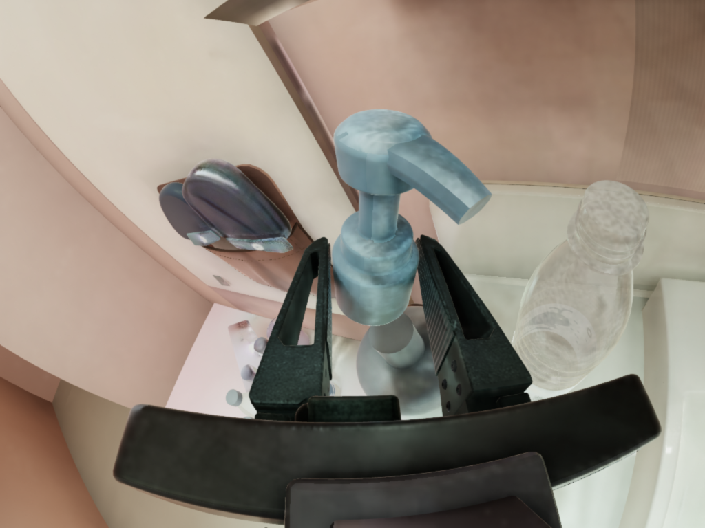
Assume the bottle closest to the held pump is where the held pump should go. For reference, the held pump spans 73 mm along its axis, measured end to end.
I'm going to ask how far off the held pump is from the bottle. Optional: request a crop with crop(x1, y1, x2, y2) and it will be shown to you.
crop(140, 90, 490, 440)
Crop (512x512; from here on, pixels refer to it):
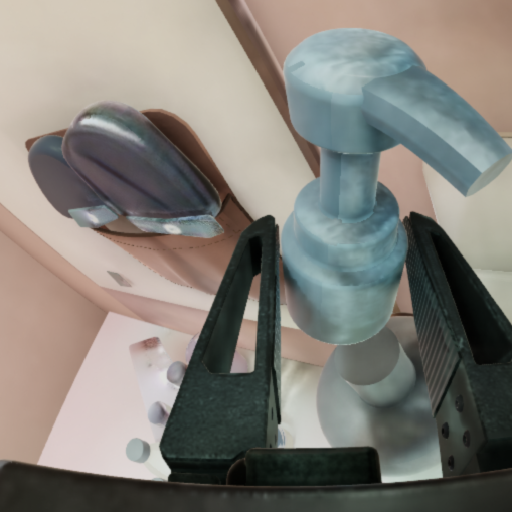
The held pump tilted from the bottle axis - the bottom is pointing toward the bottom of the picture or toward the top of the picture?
Down
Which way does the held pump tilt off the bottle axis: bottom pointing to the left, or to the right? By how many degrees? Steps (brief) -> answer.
Bottom at (340, 298)
50 mm back along its center line: (350, 151)
If it were straight, that would be at (254, 173)
The difference has a component of 92.9 px to the right
At about 5.04 px/mm, that's 92.9 / 5.04 = 18.4 mm
Its upper end leans asin(18.4 / 50) = 22° that way, so its bottom points to the left
=> Left, 22 degrees
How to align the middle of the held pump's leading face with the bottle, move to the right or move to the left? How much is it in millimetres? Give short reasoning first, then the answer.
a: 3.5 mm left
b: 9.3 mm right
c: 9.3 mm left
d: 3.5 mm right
Bottom at (340, 298), bottle at (366, 353)
Gap along the axis ≈ 38.6 mm
Pushed straight on, it lands at (376, 351)
Its miss has a component of 10.0 px to the right
Scale that way ≈ 2.84 px/mm
Offset = 10.0 / 2.84 = 3.5 mm
=> a
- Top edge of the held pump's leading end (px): (338, 256)
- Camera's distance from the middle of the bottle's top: 15.8 cm
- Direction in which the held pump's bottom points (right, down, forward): [0.01, 0.63, 0.77]
